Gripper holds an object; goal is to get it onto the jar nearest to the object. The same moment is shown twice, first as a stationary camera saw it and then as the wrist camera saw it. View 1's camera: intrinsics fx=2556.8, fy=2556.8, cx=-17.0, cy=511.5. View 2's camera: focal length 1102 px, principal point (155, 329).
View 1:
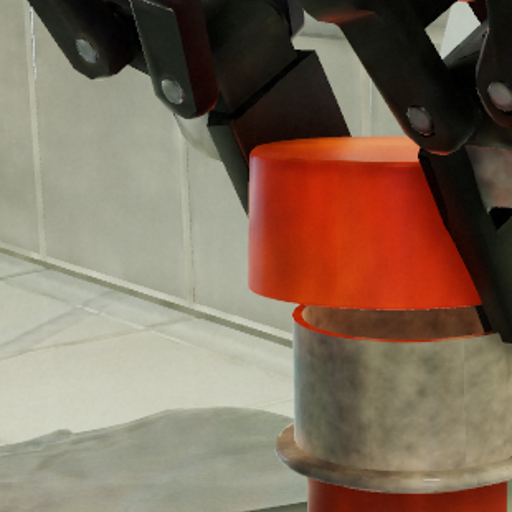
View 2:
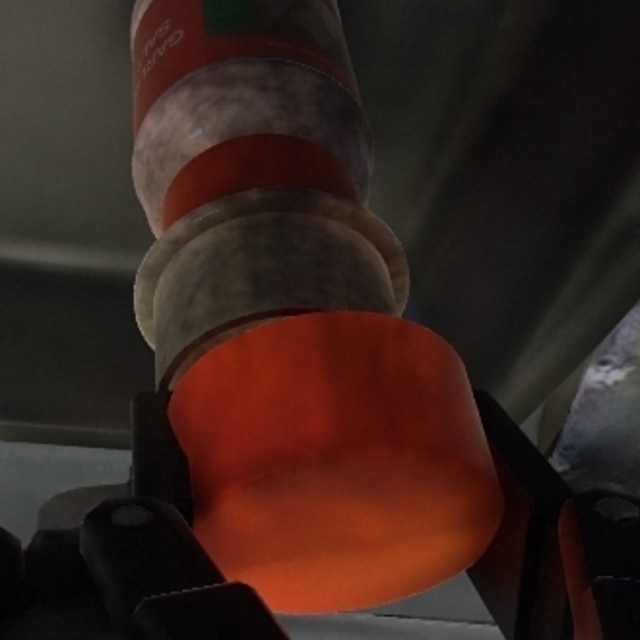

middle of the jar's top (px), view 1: (412, 310)
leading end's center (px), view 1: (383, 288)
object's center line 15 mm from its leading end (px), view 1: (386, 195)
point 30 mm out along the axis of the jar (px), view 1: (409, 124)
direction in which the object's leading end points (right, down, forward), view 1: [0.01, 0.97, 0.23]
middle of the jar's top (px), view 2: (285, 401)
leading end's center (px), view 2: (315, 406)
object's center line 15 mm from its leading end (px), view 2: (332, 495)
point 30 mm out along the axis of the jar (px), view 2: (311, 574)
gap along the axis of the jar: 3.4 mm
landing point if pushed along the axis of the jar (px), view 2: (312, 389)
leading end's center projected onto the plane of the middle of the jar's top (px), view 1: (384, 309)

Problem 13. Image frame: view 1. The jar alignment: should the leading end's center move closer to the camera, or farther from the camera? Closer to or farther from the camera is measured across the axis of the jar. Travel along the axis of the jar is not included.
closer

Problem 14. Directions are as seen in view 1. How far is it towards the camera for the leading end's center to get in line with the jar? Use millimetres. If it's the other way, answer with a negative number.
0.8

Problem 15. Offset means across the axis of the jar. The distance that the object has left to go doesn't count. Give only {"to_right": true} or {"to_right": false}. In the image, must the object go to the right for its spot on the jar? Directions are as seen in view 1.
{"to_right": true}

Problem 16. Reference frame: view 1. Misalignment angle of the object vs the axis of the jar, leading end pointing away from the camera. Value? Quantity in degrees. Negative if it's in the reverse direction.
-5

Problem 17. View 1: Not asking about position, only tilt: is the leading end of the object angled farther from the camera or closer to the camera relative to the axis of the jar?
closer

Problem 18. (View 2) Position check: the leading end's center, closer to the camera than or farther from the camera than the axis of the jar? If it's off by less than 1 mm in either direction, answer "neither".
closer

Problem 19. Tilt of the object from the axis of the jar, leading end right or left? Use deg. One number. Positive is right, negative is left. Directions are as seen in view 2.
-1
